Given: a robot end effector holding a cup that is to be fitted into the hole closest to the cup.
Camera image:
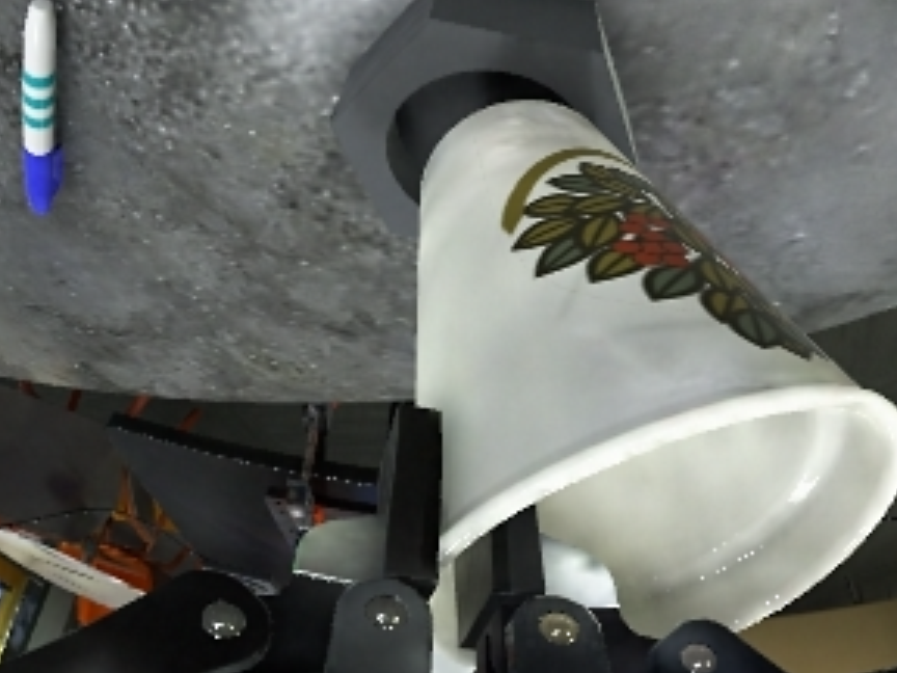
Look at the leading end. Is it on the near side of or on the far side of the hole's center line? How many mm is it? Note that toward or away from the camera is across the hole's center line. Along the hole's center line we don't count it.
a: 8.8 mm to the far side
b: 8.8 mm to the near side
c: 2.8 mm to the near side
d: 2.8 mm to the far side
c
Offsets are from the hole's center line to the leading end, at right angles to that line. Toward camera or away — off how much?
2.8 mm toward the camera.
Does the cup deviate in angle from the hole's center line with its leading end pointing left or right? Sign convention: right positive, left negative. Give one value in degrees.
-11
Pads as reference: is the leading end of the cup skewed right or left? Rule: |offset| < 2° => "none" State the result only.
Left
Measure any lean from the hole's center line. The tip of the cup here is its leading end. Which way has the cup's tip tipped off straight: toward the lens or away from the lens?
Away from the lens, by 13°.
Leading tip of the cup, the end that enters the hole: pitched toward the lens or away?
Away
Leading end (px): [518, 187]
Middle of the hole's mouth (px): [487, 156]
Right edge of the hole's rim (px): [589, 160]
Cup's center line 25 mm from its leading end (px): [534, 226]
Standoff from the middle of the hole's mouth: 19.1 mm
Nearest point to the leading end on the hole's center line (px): [484, 191]
